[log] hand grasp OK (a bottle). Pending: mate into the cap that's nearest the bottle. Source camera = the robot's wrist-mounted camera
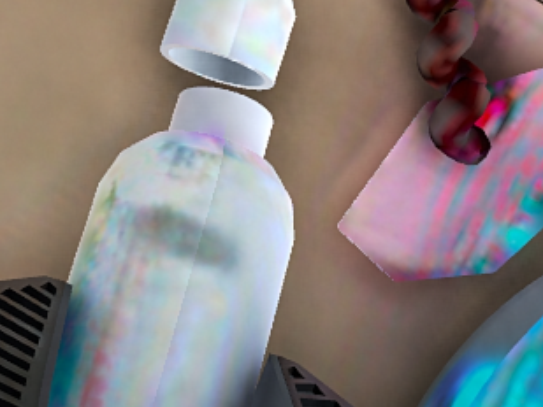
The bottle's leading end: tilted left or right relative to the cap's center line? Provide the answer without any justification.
Left
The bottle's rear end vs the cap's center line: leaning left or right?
Right
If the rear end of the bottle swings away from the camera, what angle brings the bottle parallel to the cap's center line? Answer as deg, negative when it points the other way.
+12
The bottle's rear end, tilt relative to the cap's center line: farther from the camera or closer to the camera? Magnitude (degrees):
Closer, 12°
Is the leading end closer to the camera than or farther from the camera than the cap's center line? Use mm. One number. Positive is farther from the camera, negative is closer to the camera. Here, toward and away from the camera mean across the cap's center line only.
-7
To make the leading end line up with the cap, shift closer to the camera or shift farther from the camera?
Farther
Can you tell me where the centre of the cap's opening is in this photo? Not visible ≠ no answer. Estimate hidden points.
[216, 67]
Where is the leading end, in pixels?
[225, 110]
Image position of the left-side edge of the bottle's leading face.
[178, 96]
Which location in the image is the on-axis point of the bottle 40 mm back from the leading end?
[155, 350]
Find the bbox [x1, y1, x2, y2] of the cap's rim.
[168, 48, 265, 86]
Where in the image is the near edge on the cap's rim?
[220, 55]
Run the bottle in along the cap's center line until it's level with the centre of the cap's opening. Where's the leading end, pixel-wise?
[240, 64]
